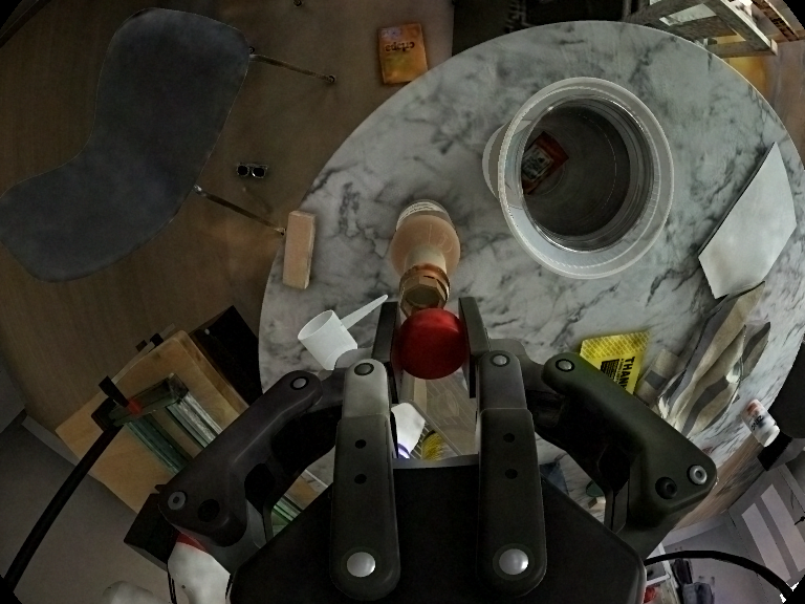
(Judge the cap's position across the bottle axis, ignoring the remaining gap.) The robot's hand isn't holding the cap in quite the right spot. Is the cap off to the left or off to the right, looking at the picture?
It's off to the right.
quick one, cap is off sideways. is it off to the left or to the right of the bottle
to the right
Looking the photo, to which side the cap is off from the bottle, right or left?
Right
